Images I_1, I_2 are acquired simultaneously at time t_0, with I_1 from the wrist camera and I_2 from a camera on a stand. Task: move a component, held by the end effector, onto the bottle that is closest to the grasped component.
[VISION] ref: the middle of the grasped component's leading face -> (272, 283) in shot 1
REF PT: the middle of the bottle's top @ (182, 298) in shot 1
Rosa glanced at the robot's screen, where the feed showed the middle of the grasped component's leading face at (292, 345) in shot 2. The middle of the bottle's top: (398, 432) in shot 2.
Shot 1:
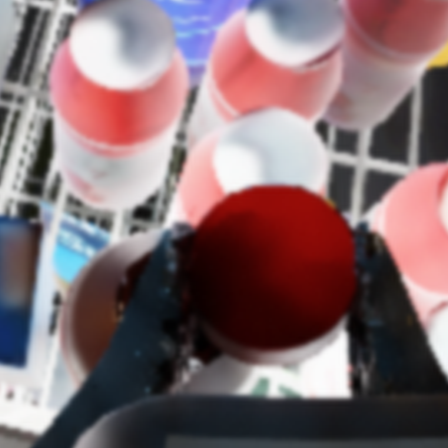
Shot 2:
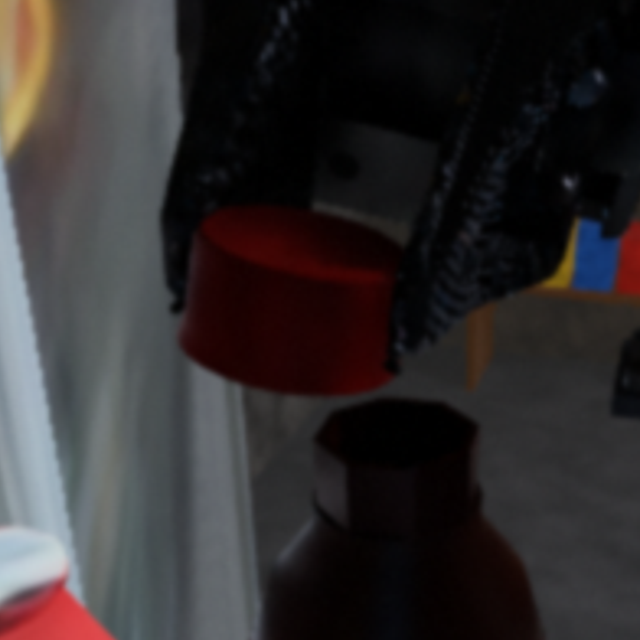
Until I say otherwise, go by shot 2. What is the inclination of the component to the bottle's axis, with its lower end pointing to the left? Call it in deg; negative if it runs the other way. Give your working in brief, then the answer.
Lower end at (292, 345)
10 mm back along its center line: (302, 279)
If it were straight, that would be at (288, 277)
The difference has a component of 13.6 px to the right
At about 7.48 px/mm, that's 13.6 / 7.48 = 1.8 mm
Its top leans asin(1.8 / 10) = 10° that way, so its lower end points to the left
=> 10
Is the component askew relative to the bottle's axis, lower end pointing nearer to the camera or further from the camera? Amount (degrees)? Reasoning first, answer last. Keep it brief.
If it were straight, the component would be seen about 68° from end-on
It's seen about 66° from end-on
Its top leans 68 - 66 = 2° nearer to the camera, so its lower end points further from the camera
=> Further, 2°
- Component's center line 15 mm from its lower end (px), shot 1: (273, 265)
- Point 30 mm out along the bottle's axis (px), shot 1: (202, 265)
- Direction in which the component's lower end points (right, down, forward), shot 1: [0.01, 0.50, 0.87]
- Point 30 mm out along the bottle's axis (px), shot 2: (396, 235)
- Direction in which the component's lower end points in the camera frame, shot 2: [-0.24, 0.88, 0.41]
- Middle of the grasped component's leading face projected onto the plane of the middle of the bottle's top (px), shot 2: (297, 430)
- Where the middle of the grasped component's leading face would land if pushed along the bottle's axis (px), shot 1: (258, 296)
